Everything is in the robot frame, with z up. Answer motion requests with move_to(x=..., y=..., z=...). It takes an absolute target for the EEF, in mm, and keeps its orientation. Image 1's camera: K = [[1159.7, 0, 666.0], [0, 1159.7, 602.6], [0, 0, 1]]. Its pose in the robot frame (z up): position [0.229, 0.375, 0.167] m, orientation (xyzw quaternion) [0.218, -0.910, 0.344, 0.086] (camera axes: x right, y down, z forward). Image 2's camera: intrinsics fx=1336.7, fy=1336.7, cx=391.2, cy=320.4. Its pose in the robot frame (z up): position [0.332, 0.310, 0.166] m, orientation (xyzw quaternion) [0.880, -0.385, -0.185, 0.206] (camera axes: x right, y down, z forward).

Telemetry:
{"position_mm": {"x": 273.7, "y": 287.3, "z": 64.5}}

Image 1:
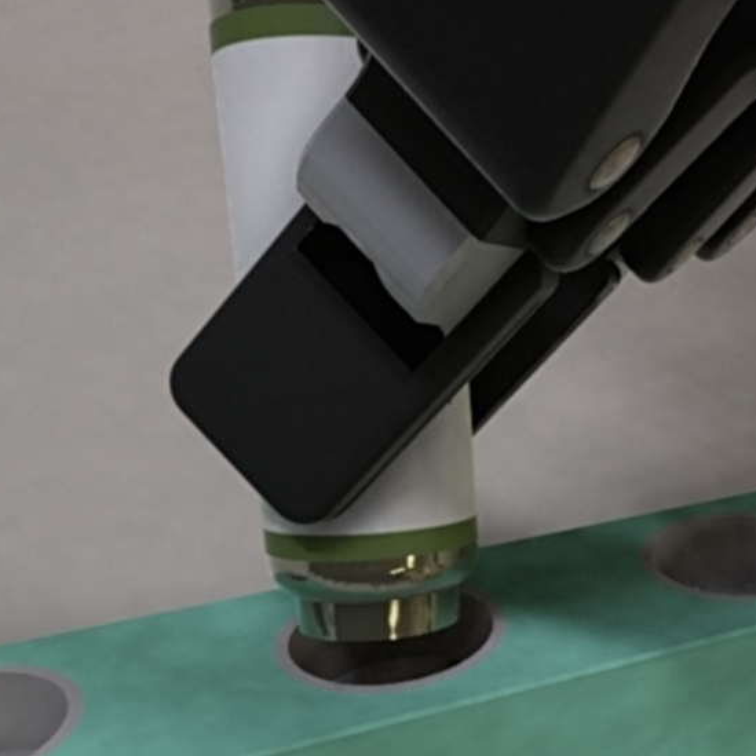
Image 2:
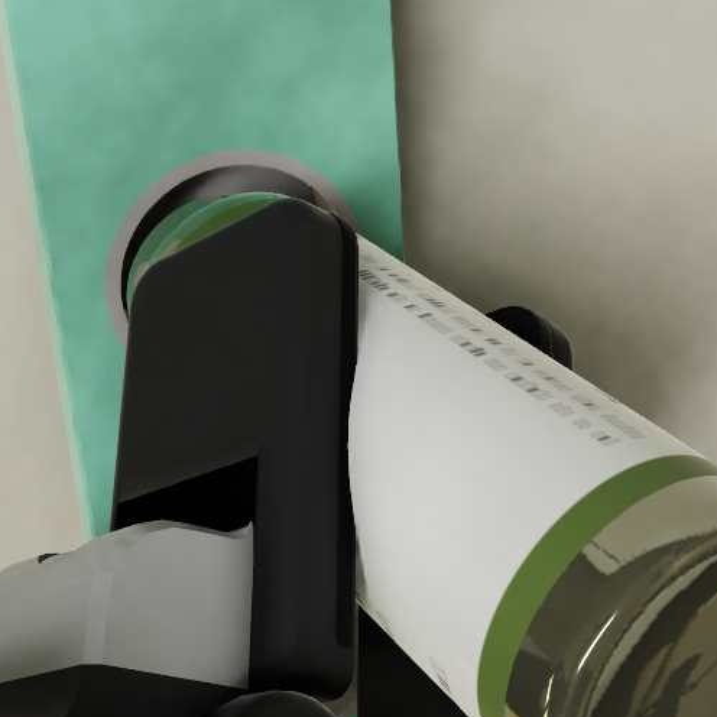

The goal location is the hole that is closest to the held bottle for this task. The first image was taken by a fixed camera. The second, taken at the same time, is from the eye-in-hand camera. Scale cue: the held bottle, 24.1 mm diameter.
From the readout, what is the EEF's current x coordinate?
273.7
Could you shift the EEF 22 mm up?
move_to(x=273.7, y=287.3, z=86.5)
